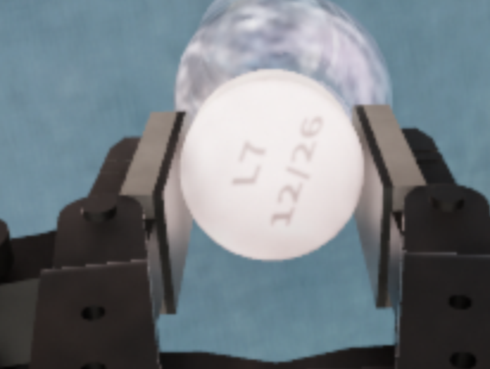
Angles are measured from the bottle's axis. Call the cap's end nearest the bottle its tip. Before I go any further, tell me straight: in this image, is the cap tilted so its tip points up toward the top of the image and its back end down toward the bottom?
No

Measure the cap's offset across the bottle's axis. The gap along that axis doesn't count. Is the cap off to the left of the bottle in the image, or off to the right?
It's off to the left.
